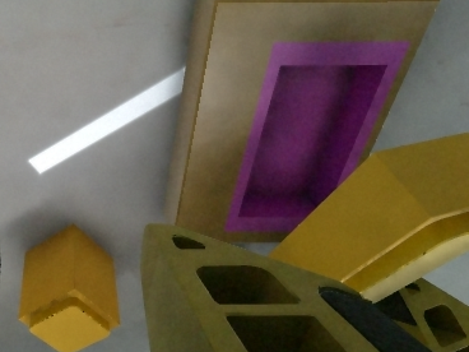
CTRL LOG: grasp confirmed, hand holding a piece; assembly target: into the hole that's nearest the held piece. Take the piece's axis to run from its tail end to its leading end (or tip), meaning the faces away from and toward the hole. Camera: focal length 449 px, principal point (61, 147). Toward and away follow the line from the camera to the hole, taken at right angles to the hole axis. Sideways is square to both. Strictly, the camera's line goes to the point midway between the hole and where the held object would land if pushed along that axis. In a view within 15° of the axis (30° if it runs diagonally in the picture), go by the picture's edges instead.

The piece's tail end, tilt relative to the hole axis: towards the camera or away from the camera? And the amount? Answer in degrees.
Away, 25 degrees

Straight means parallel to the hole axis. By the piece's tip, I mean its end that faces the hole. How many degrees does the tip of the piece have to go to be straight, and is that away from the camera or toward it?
25°, away from the camera

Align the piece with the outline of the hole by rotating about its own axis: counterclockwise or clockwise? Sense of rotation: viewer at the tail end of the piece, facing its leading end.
Counterclockwise

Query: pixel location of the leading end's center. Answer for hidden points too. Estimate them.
(348, 206)

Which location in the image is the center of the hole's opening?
(304, 149)

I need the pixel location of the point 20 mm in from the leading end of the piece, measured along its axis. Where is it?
(394, 265)

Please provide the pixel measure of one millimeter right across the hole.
3.0

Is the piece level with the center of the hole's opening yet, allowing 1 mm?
No

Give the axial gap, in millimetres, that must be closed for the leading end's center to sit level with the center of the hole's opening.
31 mm

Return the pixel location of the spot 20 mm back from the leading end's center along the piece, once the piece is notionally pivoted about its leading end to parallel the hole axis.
(386, 255)

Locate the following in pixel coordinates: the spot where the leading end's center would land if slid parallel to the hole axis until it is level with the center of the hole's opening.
(304, 150)
